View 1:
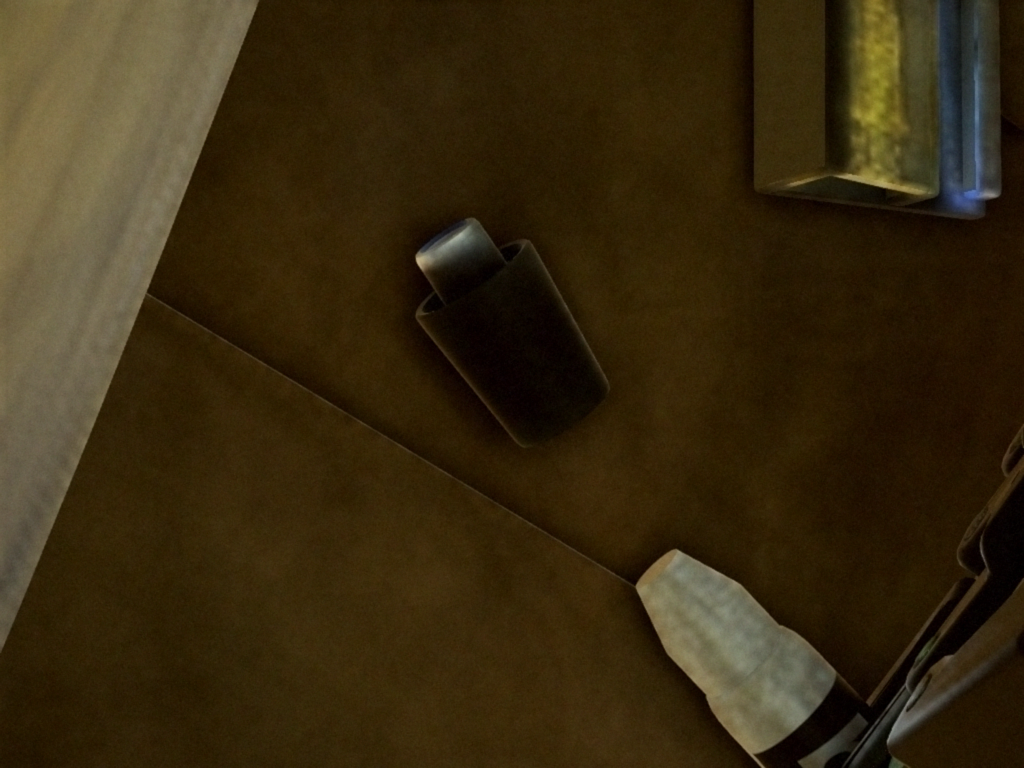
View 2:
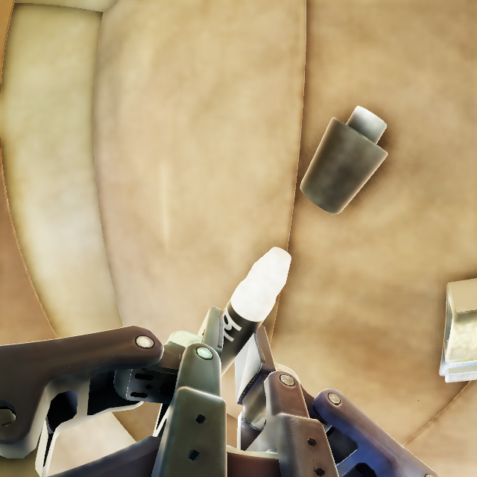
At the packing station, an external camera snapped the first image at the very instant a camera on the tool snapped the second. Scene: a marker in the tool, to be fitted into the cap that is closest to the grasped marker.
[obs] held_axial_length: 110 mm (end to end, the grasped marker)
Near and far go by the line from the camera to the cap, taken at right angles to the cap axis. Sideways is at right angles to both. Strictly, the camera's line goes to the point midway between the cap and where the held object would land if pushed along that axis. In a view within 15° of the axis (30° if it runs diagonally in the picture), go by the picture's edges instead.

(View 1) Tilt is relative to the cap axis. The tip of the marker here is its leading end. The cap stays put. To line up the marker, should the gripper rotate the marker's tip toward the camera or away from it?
Rotate the tip 5° toward the camera.
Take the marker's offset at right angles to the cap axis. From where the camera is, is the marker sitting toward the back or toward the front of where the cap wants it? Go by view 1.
back
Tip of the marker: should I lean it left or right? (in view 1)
Right.
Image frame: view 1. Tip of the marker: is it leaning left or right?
Left.
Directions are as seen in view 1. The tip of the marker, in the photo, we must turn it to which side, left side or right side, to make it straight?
right
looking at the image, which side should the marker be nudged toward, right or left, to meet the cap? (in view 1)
right
